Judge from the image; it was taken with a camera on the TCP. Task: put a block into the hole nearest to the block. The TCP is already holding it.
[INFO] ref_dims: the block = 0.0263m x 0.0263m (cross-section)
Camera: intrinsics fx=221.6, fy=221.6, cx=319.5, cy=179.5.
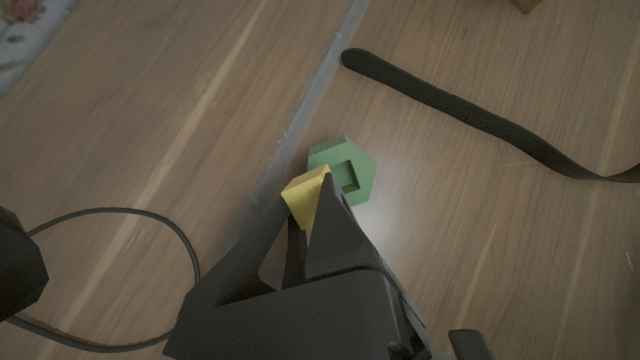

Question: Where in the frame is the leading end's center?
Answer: [318, 188]
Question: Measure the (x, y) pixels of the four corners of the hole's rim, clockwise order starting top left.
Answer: [317, 171], [350, 159], [360, 188], [329, 199]
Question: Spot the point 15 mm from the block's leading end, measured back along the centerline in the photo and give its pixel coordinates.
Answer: [314, 196]
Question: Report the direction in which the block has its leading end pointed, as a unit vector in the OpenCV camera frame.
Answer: [0.17, -0.32, 0.93]
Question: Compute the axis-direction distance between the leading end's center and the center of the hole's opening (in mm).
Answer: 31.2 mm
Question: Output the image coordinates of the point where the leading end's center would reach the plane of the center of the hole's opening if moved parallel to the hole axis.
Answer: [319, 171]
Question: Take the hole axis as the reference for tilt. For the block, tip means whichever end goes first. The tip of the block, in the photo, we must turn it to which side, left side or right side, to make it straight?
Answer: left
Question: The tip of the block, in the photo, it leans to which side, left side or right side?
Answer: right
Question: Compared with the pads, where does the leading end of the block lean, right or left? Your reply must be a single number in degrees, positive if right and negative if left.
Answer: -0.4
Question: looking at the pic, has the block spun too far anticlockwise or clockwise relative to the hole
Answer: anticlockwise
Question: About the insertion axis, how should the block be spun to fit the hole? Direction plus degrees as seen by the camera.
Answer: CW 5.9°
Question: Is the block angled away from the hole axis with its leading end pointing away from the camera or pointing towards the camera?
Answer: away
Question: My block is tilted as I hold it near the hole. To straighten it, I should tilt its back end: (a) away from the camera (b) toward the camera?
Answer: a
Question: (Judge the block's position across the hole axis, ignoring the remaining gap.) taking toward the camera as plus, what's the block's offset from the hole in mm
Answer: +8.6 mm
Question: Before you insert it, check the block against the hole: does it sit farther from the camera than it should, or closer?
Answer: Closer
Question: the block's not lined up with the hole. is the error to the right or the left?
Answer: to the left
